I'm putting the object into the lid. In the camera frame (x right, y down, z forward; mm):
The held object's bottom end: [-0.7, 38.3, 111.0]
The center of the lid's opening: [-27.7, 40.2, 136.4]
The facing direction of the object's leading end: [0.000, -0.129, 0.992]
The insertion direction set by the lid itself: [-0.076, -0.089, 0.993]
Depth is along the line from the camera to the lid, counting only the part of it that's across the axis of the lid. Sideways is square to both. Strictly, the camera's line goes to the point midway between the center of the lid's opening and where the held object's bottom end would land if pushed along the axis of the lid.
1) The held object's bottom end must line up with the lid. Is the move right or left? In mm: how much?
24.5 mm left
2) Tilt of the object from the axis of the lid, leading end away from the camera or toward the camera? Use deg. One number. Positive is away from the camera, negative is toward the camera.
-3
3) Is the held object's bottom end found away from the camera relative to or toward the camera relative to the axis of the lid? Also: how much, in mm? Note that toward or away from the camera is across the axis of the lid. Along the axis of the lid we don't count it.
6.6 mm toward
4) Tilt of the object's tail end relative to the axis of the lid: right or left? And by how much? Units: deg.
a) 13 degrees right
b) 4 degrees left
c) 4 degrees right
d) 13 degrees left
b
